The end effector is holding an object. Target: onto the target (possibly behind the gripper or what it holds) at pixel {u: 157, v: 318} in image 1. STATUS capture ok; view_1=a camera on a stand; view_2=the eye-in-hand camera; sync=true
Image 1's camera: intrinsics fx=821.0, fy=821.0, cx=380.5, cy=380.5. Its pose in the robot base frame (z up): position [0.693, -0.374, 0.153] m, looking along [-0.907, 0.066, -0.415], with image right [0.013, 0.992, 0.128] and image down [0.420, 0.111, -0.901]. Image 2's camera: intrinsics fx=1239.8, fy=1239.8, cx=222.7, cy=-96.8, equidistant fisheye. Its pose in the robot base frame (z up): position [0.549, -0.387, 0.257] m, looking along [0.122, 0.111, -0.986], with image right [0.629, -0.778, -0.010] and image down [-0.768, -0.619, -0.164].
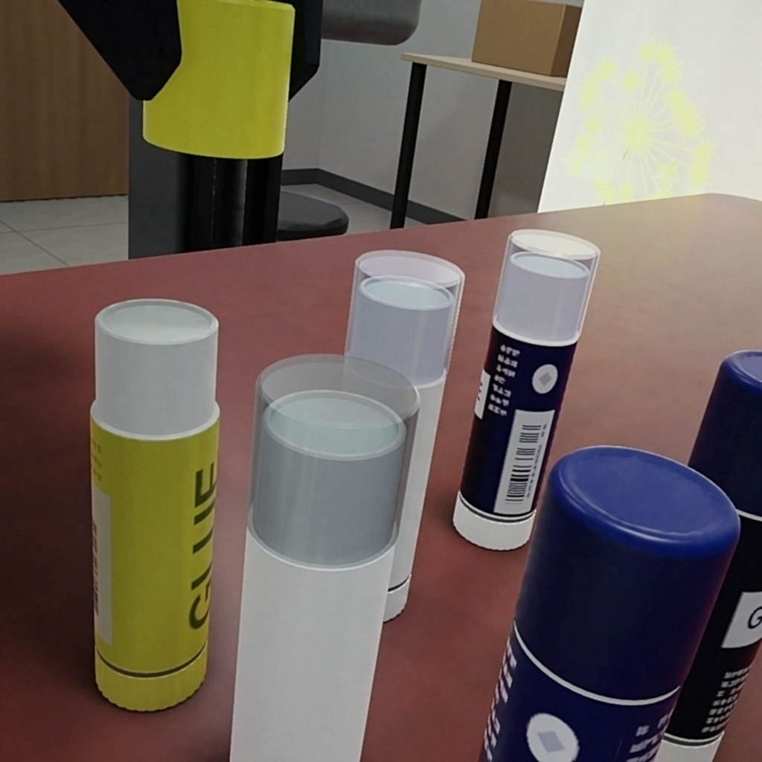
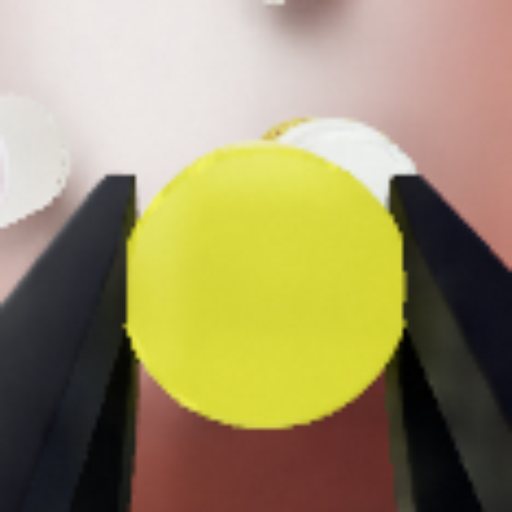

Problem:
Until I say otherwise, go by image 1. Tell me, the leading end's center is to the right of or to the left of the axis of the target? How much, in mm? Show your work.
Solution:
Leading end at [214, 143], target at [157, 318]
Gap along the axis ≈ 32.0 mm
Pushed straight on, it lands at [207, 307]
Its miss has a component of 49.4 px to the right
Scale that way ≈ 5.31 px/mm
Offset = 49.4 / 5.31 = 9.3 mm
Answer: Right, 9.3 mm

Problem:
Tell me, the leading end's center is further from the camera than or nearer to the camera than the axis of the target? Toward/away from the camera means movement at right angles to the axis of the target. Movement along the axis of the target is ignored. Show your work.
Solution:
Leading end at [214, 143], target at [157, 318]
Gap along the axis ≈ 32.0 mm
Pushed straight on, it lands at [207, 307]
Its miss has a component of 13.5 px further from the camera
Scale that way ≈ 1.86 px/mm
Offset = 13.5 / 1.86 = 7.3 mm
Answer: Further
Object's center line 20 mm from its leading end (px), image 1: [219, 25]
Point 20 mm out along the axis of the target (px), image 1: [159, 214]
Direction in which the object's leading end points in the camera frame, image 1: [-0.13, 0.90, 0.42]
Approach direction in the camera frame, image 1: [-0.13, 0.90, 0.42]
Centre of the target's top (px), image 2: [343, 212]
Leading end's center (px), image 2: [259, 257]
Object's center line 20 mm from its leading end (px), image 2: [264, 283]
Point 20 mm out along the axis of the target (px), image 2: [358, 227]
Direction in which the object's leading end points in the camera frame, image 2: [0.01, 0.17, 0.99]
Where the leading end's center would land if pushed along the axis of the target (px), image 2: [255, 228]
